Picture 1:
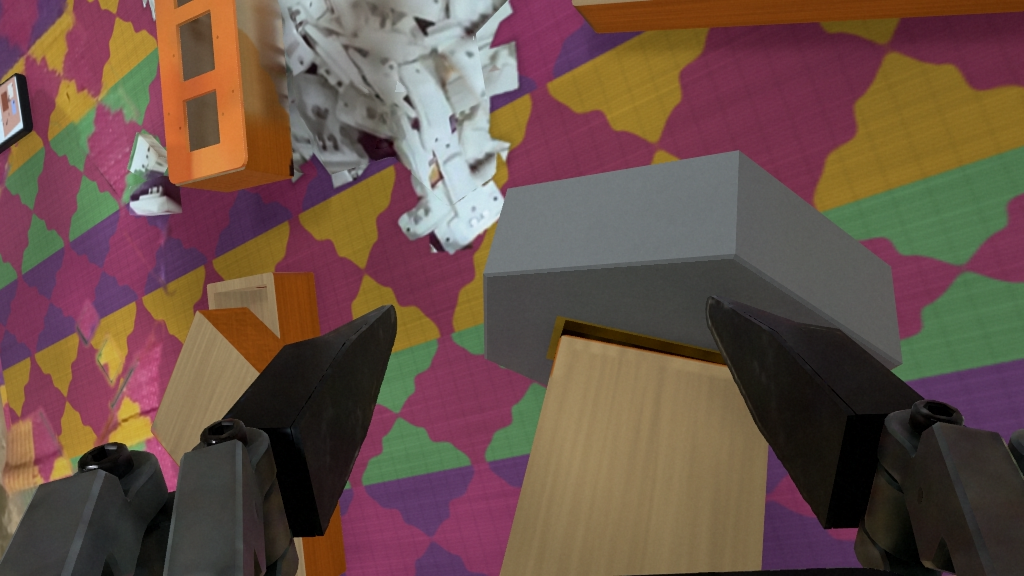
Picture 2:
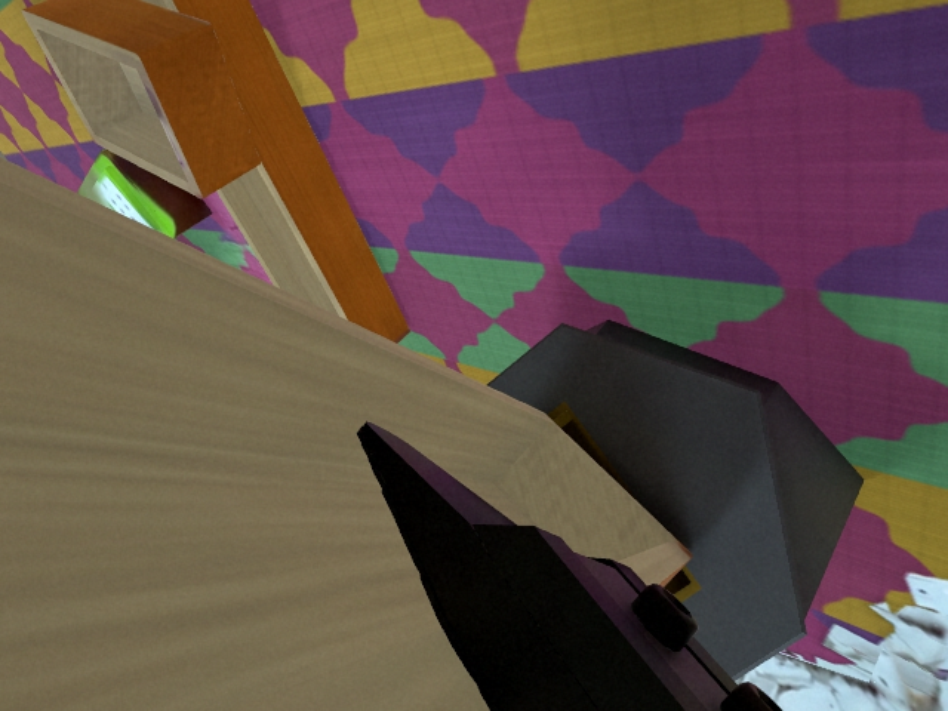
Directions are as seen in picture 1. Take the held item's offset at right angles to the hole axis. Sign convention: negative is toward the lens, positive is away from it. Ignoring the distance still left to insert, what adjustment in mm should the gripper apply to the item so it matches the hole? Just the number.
-1.2
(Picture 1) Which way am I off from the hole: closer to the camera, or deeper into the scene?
Deeper into the scene.
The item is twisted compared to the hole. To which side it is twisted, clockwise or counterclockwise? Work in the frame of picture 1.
Counterclockwise
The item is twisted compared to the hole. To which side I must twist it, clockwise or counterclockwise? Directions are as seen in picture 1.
Clockwise
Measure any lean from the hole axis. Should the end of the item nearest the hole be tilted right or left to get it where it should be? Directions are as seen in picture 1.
left
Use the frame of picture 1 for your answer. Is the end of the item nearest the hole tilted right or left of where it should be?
right
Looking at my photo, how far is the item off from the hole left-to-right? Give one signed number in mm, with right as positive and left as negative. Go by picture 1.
+1.3 mm
